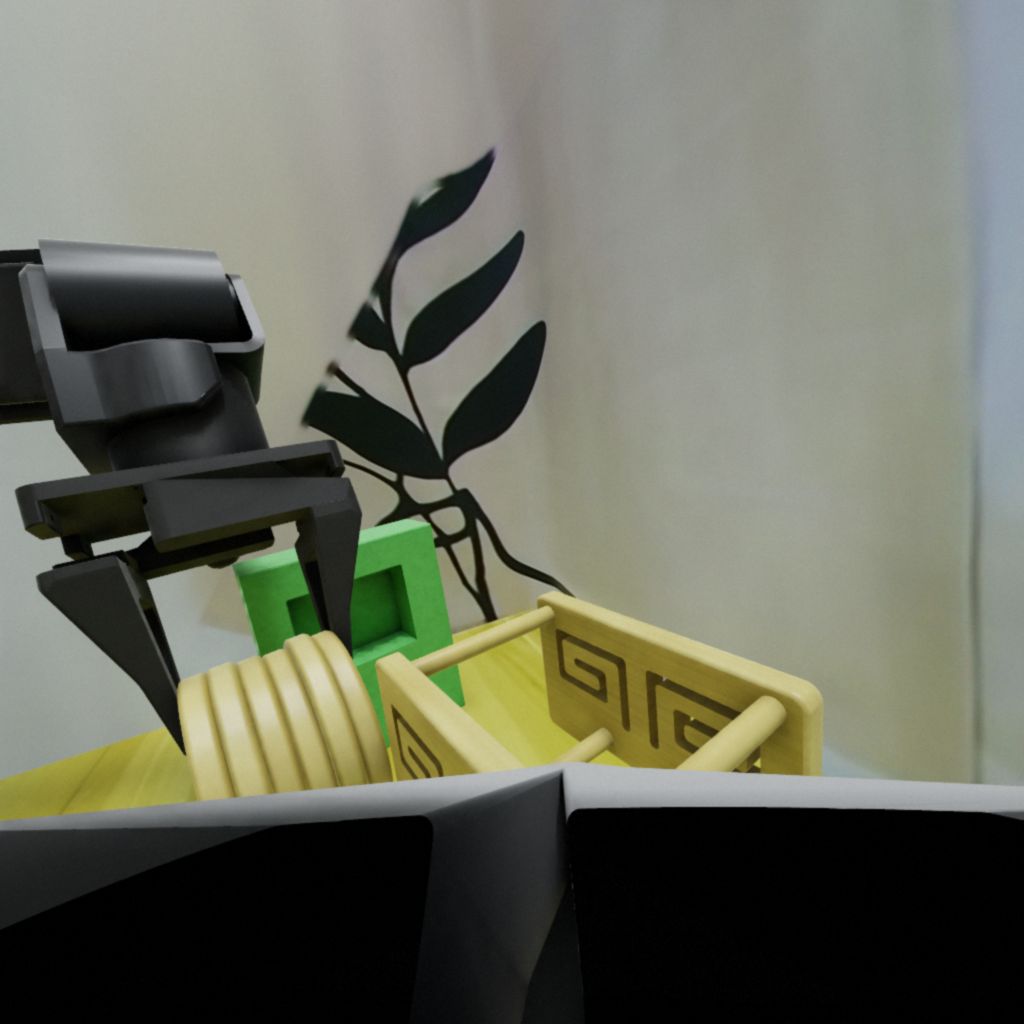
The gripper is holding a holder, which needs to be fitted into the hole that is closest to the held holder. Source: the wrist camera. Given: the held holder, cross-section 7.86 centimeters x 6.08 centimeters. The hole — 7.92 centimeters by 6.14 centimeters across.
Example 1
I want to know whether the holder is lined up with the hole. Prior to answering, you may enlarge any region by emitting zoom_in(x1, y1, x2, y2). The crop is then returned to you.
zoom_in(90, 410, 560, 880)
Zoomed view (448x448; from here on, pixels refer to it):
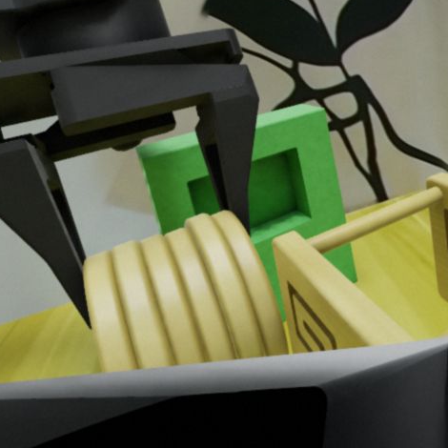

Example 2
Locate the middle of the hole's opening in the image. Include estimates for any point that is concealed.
(254, 202)

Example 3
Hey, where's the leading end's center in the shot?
(373, 266)

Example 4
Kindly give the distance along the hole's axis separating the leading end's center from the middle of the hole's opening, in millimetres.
167.1

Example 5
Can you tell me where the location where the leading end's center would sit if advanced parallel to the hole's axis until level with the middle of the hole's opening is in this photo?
(252, 177)

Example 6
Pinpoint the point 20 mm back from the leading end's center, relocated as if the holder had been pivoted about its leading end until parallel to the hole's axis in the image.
(401, 286)

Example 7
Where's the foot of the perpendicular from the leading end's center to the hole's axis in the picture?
(376, 307)

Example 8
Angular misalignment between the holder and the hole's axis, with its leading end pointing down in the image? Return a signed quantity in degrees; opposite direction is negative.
-1

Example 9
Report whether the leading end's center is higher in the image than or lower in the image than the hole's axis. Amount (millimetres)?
18.5 mm higher
